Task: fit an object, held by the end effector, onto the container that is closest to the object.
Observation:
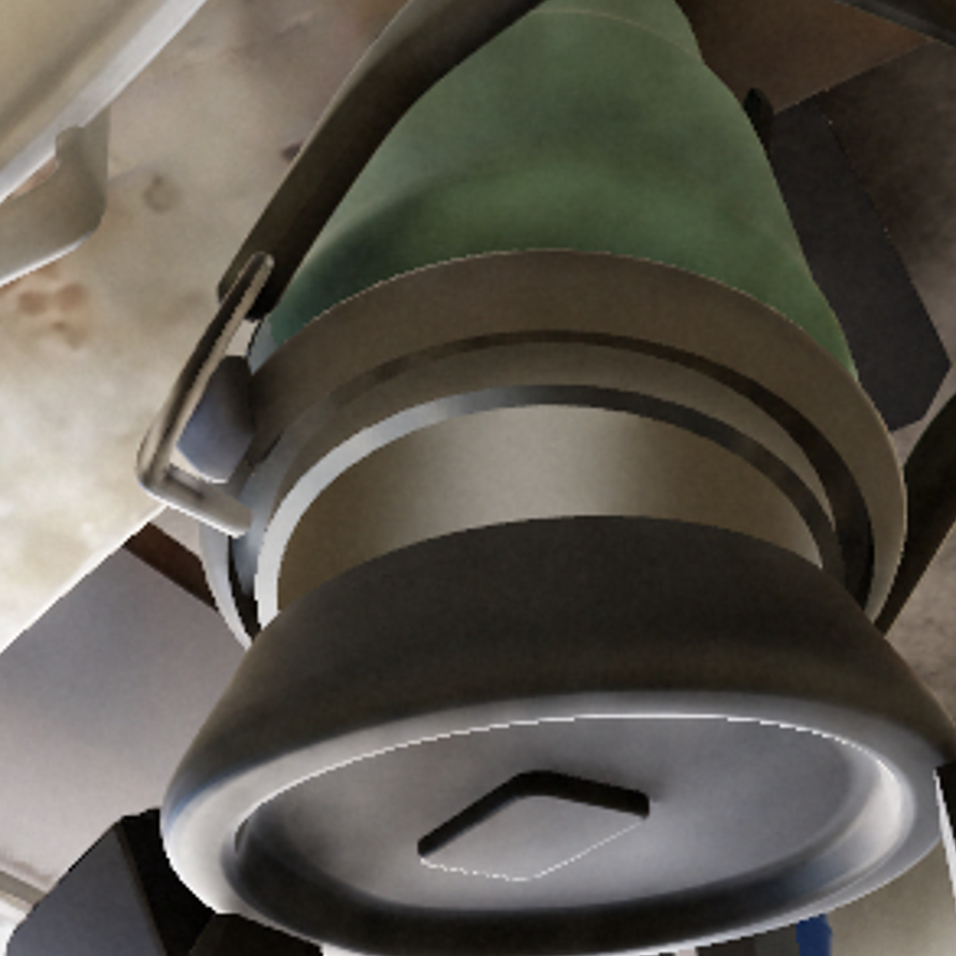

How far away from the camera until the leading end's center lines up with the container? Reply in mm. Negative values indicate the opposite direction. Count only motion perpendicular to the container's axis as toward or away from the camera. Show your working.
Leading end at (548, 720), container at (550, 627)
Gap along the axis ≈ 8.3 mm
Pushed straight on, it lands at (548, 664)
Its miss has a component of 36.9 px farther from the camera
Scale that way ≈ 5.27 px/mm
Offset = 36.9 / 5.27 = 7.0 mm
Final answer: -7.0
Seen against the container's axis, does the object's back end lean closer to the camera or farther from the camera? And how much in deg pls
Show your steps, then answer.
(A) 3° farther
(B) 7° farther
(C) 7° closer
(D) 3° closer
Leading end at (548, 720)
10 mm back along its center line: (554, 799)
If it were straight, that would be at (549, 794)
The difference has a component of 5.8 px farther from the camera
At about 4.48 px/mm, that's 5.8 / 4.48 = 1.3 mm
Its back end leans asin(1.3 / 10) = 7° that way, so its leading end points closer to the camera
Final answer: B
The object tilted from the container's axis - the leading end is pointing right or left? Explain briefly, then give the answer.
Leading end at (548, 720)
10 mm back along its center line: (554, 799)
If it were straight, that would be at (549, 794)
The difference has a component of 5.2 px right
At about 8.91 px/mm, that's 5.2 / 8.91 = 0.6 mm
Its back end leans asin(0.6 / 10) = 3° that way, so its leading end points left
Final answer: Left
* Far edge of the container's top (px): (551, 782)
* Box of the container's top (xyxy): [255, 390, 844, 781]
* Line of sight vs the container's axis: 50°
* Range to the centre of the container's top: 11.6 cm
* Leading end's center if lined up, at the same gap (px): (550, 685)
